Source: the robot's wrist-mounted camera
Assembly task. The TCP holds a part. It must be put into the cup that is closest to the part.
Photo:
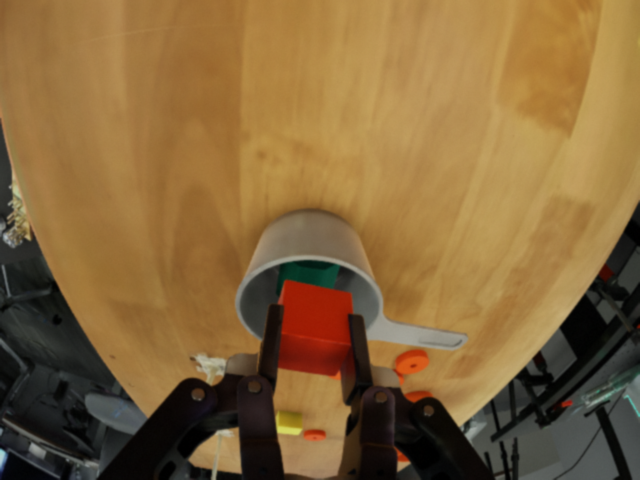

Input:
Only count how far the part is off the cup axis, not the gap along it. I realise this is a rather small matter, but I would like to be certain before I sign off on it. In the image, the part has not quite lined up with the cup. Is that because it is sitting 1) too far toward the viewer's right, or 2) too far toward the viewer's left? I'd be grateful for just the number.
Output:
1
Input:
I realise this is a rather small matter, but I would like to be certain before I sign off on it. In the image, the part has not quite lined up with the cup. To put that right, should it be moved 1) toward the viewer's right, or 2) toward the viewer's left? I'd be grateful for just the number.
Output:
2
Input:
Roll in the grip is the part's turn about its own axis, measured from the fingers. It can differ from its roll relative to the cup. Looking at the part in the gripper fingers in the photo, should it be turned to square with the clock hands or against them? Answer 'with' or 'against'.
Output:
against
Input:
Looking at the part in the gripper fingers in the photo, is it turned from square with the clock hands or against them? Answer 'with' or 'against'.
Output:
with
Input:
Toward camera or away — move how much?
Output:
20 mm away from the camera.
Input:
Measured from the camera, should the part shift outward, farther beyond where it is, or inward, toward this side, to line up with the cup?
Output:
Outward
